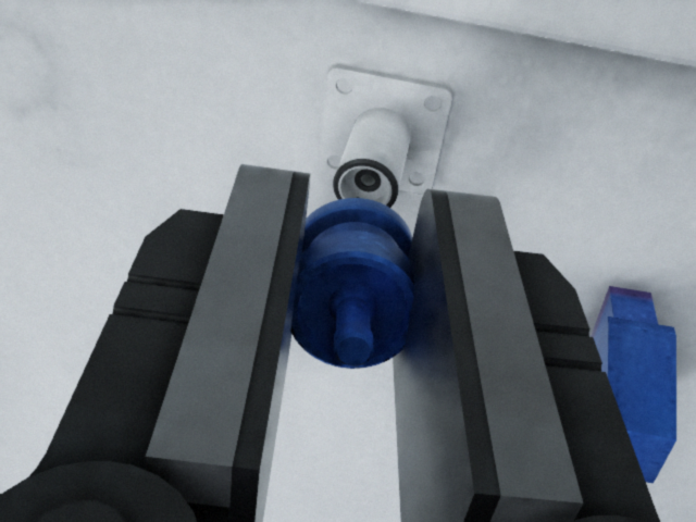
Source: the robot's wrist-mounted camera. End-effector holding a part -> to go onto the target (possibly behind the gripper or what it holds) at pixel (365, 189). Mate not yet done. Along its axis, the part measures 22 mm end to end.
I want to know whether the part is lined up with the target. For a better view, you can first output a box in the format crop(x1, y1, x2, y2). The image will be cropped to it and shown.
crop(190, 110, 580, 500)
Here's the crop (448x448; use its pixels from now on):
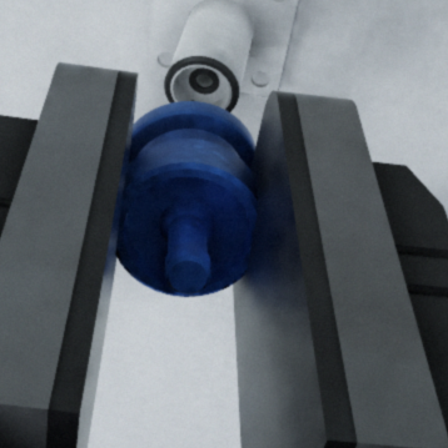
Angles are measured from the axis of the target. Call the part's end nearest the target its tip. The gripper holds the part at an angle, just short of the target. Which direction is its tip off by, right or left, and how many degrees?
Left, 7 degrees
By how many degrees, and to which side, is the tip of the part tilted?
7° to the left
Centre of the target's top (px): (201, 91)
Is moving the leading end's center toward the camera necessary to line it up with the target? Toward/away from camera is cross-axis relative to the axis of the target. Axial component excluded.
Yes
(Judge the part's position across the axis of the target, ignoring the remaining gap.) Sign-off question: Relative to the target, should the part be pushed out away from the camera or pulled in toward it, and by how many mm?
In toward the camera, 2.3 mm
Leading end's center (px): (187, 163)
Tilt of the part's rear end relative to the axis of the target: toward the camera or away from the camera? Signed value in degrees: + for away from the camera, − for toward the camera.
-15
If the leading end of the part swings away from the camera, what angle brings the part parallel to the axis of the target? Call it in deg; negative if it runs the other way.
-15
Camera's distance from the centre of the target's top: 9.5 cm
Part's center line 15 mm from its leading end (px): (188, 233)
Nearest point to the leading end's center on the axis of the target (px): (185, 143)
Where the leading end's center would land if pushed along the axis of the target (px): (202, 109)
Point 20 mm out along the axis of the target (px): (166, 203)
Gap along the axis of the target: 10.2 mm
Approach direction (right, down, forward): [0.18, -0.60, 0.78]
